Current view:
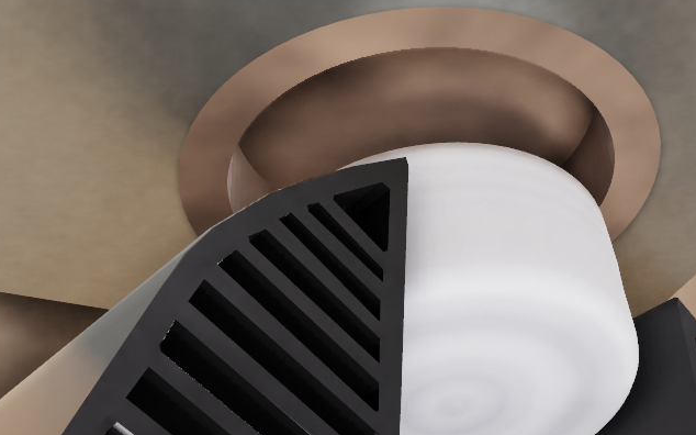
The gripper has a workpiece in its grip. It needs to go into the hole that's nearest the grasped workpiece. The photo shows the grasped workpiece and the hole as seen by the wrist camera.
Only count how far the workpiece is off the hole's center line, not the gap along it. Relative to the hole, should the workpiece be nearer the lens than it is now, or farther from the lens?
Nearer

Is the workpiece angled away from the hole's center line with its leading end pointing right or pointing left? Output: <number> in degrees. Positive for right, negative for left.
-3

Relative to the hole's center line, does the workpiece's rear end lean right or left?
right

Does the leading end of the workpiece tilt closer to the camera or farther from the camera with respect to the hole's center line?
farther

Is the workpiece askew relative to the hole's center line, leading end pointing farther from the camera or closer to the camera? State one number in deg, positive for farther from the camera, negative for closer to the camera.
5
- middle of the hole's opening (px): (424, 187)
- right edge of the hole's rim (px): (614, 167)
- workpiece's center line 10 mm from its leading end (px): (448, 368)
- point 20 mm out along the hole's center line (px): (447, 407)
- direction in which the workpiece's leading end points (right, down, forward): [-0.16, -0.70, 0.70]
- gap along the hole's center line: 3 mm
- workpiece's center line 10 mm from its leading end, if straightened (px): (441, 374)
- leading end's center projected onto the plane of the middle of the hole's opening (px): (427, 243)
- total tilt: 6°
